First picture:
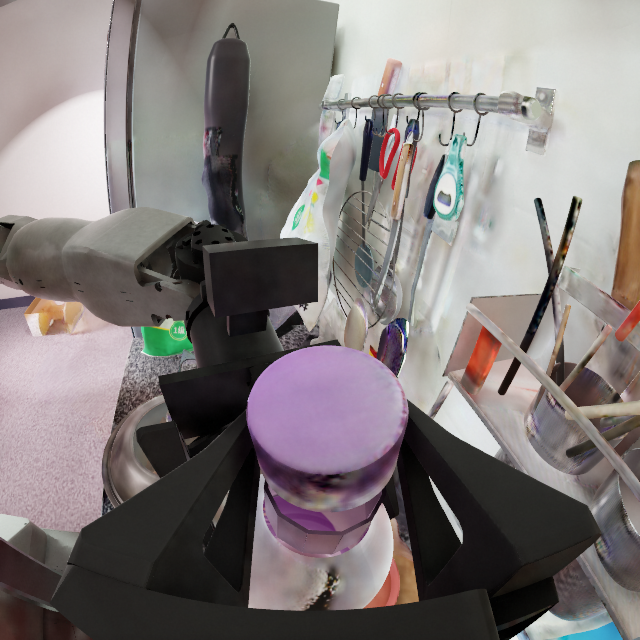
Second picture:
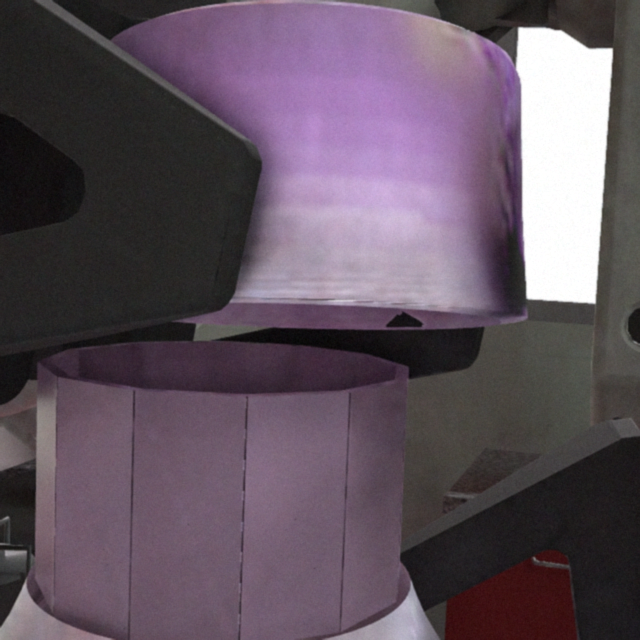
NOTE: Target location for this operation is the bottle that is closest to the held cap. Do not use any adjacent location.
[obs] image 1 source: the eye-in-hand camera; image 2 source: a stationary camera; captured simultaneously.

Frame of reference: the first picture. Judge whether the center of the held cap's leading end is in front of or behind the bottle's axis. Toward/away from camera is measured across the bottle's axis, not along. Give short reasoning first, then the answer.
The first picture: leading end at [327, 446], bottle at [326, 479]
The second picture: leading end at [301, 318], bottle at [227, 363]
Let g be the gap along the axis, d the offset away from the first picture's camera, and s the offset to the right in the first picture
s ≈ -2.3 mm
In the first picture it looks 11.4 mm out along the axis: 0.48 g + 0.87 d + 0.02 s = 11.4
In the second picture it looks 5.2 mm out along the axis: 0.99 g - 0.11 d - 0.09 s = 5.2
Solving: g = 6.1 mm, d = 9.8 mm
Answer: Behind
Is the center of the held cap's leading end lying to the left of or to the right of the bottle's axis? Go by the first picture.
Left
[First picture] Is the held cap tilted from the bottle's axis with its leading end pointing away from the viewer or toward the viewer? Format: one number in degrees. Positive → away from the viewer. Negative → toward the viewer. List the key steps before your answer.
Leading end at [327, 446]
20 mm back along its center line: [327, 415]
If it were straight, that would be at [335, 410]
The difference has a component of 6.3 px toward the viewer
At about 2.5 px/mm, that's 6.3 / 2.5 = 2.5 mm
Its back end leans asin(2.5 / 20) = 7° that way, so its leading end points away from the viewer
Answer: +7
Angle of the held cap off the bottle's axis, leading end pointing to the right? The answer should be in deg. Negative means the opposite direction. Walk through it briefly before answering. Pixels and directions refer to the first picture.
Leading end at [327, 446]
20 mm back along its center line: [327, 415]
If it were straight, that would be at [335, 410]
The difference has a component of 6.8 px to the left
At about 3.32 px/mm, that's 6.8 / 3.32 = 2.0 mm
Its back end leans asin(2.0 / 20) = 6° that way, so its leading end points to the right
Answer: +6
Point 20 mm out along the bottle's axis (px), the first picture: [334, 448]
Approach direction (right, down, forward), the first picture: [-0.10, 0.83, 0.55]
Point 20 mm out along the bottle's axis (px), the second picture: [233, 188]
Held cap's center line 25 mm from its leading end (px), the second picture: [308, 94]
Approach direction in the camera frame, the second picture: [-0.04, 0.99, 0.10]
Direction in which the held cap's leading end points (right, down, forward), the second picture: [-0.03, 1.00, -0.06]
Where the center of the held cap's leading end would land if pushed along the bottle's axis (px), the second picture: [299, 373]
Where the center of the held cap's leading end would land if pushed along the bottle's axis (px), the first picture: [325, 455]
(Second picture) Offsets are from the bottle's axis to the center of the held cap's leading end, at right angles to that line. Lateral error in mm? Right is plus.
8.1 mm
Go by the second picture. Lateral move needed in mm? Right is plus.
-8.1 mm
